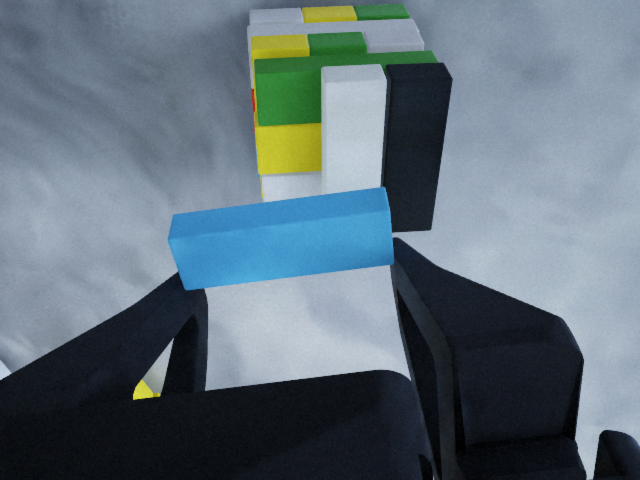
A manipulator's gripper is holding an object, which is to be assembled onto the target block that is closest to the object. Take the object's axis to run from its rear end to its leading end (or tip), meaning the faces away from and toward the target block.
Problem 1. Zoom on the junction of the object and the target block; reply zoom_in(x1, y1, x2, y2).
zoom_in(110, 10, 460, 360)
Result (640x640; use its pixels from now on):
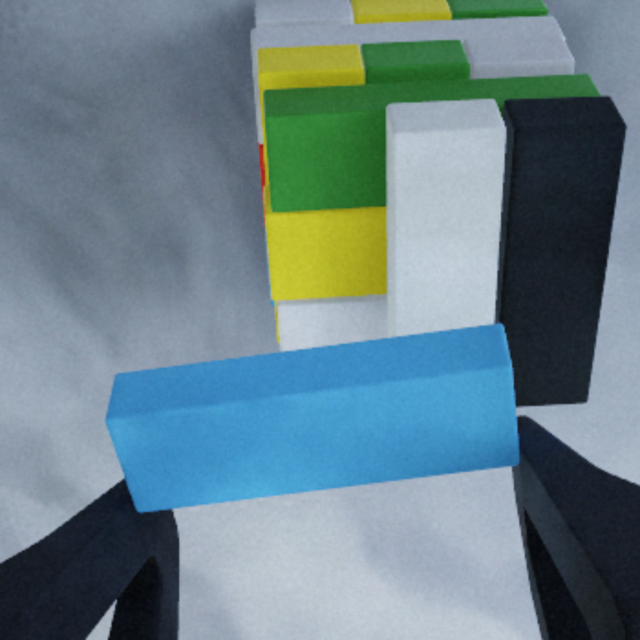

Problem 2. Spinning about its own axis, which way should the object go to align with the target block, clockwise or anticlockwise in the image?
It should go clockwise.

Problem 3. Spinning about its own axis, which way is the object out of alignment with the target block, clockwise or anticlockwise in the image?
It's out anticlockwise.

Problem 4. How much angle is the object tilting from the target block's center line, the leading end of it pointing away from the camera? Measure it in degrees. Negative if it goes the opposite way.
1

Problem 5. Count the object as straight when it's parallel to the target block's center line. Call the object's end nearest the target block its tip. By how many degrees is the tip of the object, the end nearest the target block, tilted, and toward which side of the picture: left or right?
3° to the right

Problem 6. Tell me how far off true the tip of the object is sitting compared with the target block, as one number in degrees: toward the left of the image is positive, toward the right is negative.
-3°

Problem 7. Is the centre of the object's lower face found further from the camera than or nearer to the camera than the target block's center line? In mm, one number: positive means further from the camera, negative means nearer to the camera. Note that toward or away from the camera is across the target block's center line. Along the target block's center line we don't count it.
-3

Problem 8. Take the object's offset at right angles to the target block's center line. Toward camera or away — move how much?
3 mm away from the camera.

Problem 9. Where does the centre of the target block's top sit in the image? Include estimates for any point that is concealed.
[327, 256]

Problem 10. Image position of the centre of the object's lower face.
[317, 395]

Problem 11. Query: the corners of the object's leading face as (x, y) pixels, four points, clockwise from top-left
[113, 371], [503, 320], [511, 418], [145, 465]

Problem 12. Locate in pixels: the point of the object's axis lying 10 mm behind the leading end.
[316, 443]

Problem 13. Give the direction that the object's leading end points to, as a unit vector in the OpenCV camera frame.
[-0.04, -0.62, 0.78]

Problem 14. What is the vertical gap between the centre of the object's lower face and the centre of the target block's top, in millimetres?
39

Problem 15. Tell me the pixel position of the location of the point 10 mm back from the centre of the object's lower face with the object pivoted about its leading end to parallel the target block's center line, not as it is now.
[321, 444]

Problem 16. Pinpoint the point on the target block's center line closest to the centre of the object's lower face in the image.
[345, 409]

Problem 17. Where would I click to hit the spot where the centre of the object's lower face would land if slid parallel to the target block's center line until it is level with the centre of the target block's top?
[303, 243]
